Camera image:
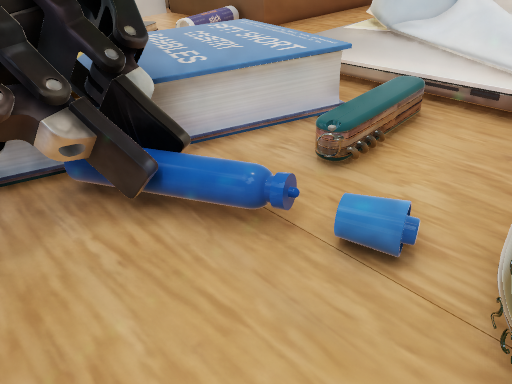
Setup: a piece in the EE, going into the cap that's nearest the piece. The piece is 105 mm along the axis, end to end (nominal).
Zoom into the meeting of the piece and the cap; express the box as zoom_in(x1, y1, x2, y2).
zoom_in(180, 90, 410, 320)
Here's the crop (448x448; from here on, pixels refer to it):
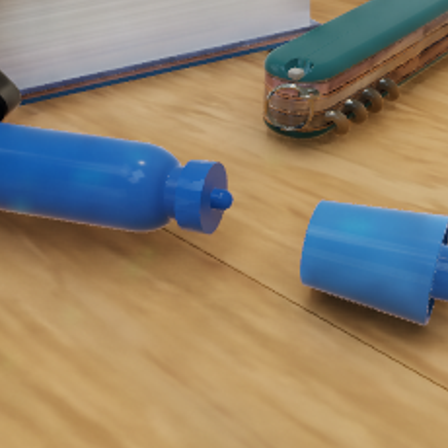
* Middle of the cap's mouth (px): [313, 242]
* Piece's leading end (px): [232, 201]
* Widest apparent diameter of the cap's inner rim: 80 px
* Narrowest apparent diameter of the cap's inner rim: 17 px
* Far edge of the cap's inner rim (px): [321, 243]
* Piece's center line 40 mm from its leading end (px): [42, 172]
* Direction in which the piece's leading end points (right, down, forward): [0.89, 0.14, -0.43]
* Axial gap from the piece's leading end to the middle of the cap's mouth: 14 mm
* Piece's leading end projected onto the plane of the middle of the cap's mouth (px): [311, 218]
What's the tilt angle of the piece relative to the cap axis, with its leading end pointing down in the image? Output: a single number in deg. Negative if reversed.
-3.5
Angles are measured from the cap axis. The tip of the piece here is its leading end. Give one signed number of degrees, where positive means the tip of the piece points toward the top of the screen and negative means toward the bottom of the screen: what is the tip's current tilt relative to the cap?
3.5
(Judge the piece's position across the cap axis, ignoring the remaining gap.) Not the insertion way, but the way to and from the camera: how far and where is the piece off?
6 mm too close to the camera
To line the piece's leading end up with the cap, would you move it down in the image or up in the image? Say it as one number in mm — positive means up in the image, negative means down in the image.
-4
